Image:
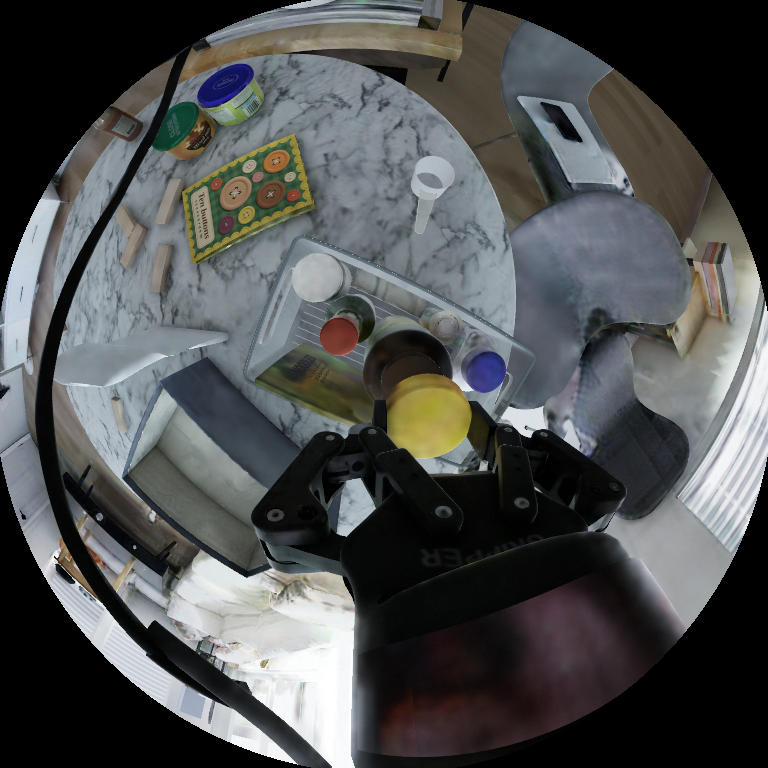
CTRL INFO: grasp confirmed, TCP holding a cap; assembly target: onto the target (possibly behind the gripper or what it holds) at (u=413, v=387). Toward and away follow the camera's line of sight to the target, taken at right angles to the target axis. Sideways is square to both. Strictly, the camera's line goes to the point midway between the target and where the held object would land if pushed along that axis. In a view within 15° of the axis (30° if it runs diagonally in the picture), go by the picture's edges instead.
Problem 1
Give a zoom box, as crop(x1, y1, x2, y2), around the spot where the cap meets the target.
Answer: crop(350, 330, 520, 500)
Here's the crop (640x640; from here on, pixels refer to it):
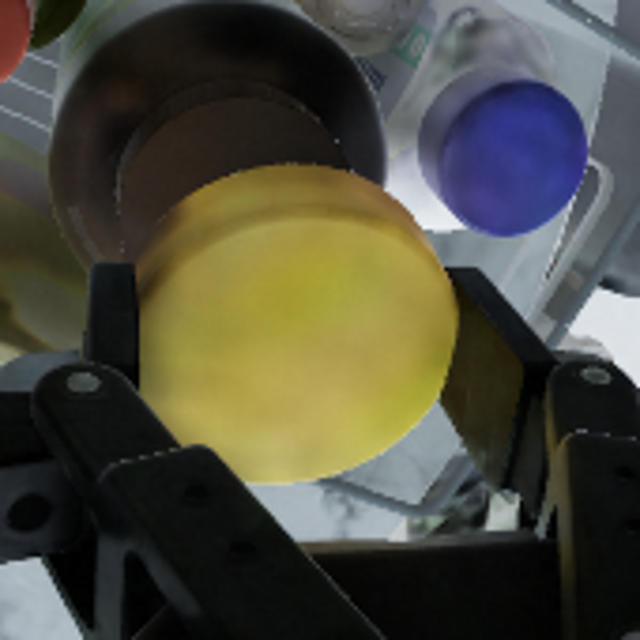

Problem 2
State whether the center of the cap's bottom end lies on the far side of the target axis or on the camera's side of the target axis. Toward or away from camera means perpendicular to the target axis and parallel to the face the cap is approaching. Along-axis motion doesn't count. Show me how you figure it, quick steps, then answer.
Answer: Leading end at x=280, y=310, target at x=239, y=215
Gap along the axis ≈ 38.0 mm
Pushed straight on, it lands at x=247, y=228
Its miss has a component of 15.9 px away from the camera
Scale that way ≈ 4.56 px/mm
Offset = 15.9 / 4.56 = 3.5 mm
Answer: Far side

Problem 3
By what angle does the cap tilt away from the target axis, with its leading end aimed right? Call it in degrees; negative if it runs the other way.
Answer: 4

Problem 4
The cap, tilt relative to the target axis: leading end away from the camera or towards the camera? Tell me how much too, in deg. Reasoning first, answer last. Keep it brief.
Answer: Leading end at x=280, y=310
10 mm back along its center line: x=290, y=345
If it were straight, that would be at x=291, y=337
The difference has a component of 7.0 px away from the camera
At about 5.39 px/mm, that's 7.0 / 5.39 = 1.3 mm
Its rear end leans asin(1.3 / 10) = 7° that way, so its leading end points towards the camera
Answer: Towards, 7 degrees

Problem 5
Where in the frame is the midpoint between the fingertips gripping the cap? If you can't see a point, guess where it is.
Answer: x=280, y=308

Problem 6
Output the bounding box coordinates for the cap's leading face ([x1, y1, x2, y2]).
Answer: [118, 164, 436, 432]

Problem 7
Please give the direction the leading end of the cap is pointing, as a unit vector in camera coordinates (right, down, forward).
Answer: [-0.03, -0.47, 0.88]

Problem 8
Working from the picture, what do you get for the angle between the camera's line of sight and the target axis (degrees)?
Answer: 22 degrees

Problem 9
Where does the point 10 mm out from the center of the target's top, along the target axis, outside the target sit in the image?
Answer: x=246, y=233

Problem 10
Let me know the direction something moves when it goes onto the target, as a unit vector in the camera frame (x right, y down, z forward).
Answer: [-0.04, -0.34, 0.94]
